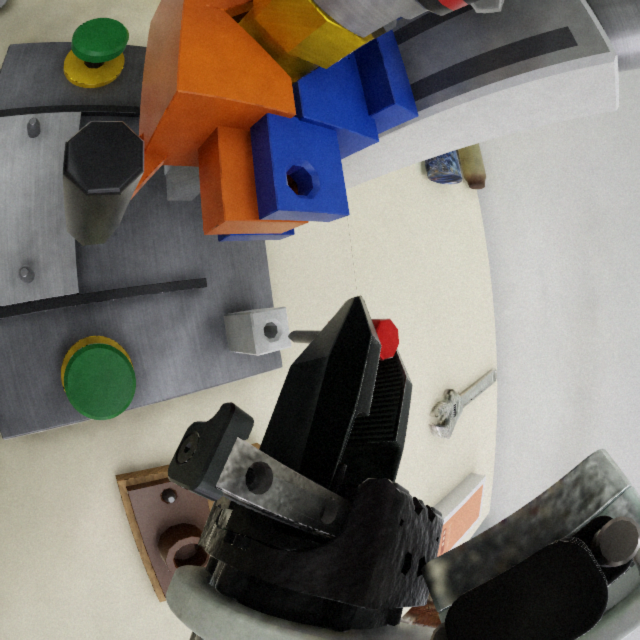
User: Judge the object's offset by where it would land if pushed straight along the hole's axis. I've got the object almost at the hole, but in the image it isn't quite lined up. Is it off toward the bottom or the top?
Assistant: bottom
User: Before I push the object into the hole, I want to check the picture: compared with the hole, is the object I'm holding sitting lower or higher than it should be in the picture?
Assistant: lower
